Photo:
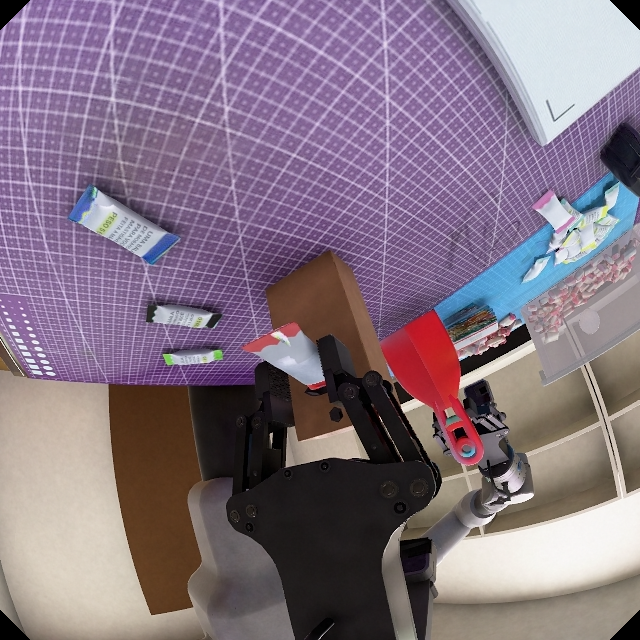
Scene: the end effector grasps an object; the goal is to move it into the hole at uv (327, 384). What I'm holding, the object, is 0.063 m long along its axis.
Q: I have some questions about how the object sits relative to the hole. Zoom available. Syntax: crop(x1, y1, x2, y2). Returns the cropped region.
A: crop(230, 270, 440, 480)
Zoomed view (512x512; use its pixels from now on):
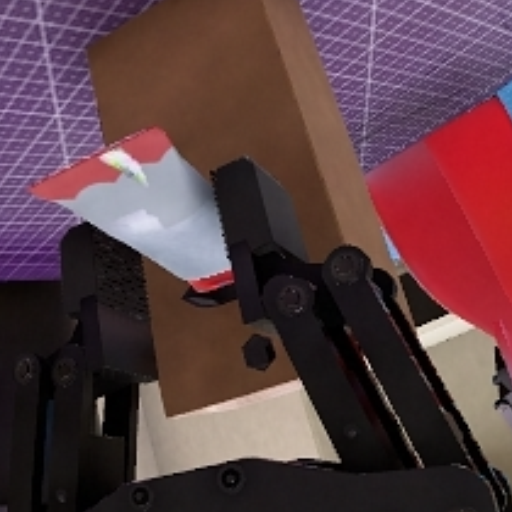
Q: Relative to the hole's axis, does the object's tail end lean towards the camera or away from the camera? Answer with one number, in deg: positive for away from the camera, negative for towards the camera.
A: 0.0
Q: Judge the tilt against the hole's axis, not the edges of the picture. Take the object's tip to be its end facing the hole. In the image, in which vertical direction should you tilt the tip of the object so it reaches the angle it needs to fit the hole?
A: Up
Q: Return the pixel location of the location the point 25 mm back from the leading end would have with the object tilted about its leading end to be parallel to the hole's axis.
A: [191, 264]
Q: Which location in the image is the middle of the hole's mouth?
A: [238, 278]
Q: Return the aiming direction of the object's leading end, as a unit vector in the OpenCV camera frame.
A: [0.47, 0.47, 0.75]
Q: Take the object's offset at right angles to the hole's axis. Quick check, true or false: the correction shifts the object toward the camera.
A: False
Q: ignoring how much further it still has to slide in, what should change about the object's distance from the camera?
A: make it farther
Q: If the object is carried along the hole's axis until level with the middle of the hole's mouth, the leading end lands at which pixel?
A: [265, 276]
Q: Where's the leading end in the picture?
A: [250, 274]
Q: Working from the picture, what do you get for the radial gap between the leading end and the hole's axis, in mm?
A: 7.6
